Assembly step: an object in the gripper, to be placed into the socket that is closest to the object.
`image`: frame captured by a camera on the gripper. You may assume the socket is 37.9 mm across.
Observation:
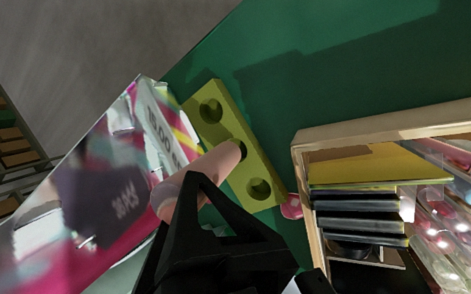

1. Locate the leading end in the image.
(228, 153)
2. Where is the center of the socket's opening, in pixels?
(234, 150)
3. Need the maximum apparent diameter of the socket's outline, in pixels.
26 px
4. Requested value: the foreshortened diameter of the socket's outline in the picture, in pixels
23 px
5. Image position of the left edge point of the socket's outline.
(222, 149)
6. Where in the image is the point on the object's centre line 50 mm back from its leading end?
(214, 166)
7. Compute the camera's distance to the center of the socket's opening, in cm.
26.4 cm
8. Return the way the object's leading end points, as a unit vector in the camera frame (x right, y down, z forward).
[0.29, -0.26, 0.92]
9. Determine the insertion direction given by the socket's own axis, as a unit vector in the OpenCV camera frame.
[0.37, -0.28, 0.89]
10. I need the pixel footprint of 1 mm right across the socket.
0.6
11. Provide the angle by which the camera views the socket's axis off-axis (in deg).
28°
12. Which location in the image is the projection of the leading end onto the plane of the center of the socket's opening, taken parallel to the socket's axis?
(233, 149)
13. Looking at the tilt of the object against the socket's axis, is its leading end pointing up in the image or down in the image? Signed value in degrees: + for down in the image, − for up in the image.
+2
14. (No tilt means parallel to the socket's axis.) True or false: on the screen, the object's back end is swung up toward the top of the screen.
True
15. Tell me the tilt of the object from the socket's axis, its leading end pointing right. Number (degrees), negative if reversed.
-5
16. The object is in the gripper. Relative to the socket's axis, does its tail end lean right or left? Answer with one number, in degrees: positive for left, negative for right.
-5
